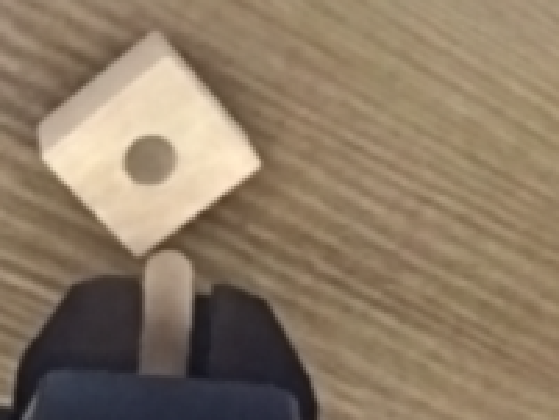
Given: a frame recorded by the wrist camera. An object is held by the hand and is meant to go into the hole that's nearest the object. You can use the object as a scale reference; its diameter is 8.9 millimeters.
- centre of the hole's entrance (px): (150, 161)
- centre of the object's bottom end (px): (168, 269)
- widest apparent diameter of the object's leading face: 47 px
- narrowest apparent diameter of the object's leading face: 40 px
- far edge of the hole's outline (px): (158, 184)
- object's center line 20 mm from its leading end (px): (165, 326)
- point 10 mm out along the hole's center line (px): (158, 182)
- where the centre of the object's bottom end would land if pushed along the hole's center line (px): (165, 259)
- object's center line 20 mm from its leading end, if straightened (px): (185, 320)
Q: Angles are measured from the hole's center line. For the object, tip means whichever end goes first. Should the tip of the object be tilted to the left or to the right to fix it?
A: The tip should be tilted to the left.
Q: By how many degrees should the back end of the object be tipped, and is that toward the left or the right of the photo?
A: 10.6°, toward the right.
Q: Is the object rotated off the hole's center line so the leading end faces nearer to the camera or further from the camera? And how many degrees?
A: 0.1 deg nearer
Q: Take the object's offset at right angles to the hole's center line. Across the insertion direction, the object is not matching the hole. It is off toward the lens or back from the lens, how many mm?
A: Back from the lens, 20 mm.
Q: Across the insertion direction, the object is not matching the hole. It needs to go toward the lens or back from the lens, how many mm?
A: Toward the lens, 20 mm.
